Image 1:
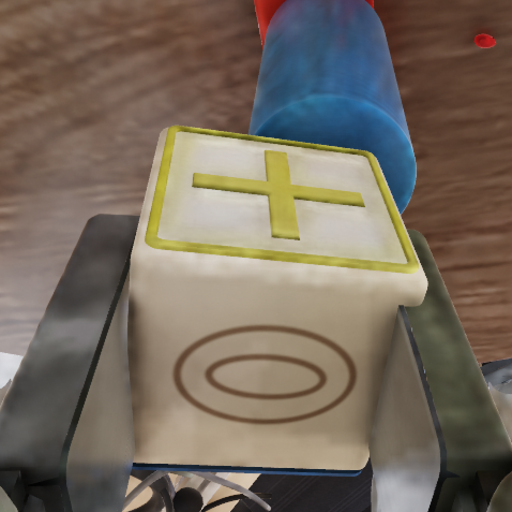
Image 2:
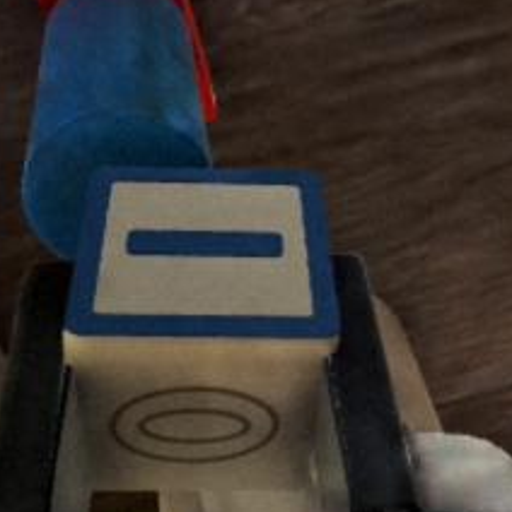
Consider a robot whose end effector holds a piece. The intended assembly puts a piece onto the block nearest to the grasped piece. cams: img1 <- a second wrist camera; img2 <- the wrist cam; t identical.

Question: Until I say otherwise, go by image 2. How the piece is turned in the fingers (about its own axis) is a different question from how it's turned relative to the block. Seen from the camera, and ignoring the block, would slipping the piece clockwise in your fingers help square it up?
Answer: No

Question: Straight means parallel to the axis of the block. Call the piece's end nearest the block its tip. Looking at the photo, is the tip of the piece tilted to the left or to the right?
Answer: To the right.

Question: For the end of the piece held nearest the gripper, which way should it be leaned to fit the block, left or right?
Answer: right

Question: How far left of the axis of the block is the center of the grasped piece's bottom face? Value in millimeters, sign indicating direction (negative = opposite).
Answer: -10.9

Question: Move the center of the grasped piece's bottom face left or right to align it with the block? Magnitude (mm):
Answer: 10.9 mm left

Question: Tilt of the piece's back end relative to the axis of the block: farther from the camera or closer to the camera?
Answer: farther

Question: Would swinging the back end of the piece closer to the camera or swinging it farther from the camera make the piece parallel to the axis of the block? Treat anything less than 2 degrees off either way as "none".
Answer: closer

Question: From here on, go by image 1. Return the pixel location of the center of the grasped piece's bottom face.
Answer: (258, 231)

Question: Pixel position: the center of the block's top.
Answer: (329, 181)

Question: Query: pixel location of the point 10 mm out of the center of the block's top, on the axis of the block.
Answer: (331, 216)

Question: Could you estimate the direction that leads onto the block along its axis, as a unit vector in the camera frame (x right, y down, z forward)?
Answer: [-0.03, -0.62, 0.78]

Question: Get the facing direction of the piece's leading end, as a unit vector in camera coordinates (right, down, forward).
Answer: [-0.11, -0.53, 0.84]

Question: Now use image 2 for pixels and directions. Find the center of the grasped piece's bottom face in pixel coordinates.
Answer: (199, 253)

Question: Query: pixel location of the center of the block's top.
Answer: (119, 198)

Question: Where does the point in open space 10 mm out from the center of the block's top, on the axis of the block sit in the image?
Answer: (120, 236)

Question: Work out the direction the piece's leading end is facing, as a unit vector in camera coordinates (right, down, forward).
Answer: [-0.04, -0.64, 0.77]

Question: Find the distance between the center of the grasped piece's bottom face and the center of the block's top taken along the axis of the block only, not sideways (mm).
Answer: 15.4

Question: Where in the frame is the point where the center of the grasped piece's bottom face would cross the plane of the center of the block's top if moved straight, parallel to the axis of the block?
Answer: (191, 193)

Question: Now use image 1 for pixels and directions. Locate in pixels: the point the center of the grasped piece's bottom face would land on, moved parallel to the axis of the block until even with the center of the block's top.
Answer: (264, 175)

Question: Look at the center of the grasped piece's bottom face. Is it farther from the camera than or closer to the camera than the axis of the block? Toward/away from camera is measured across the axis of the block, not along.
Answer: closer
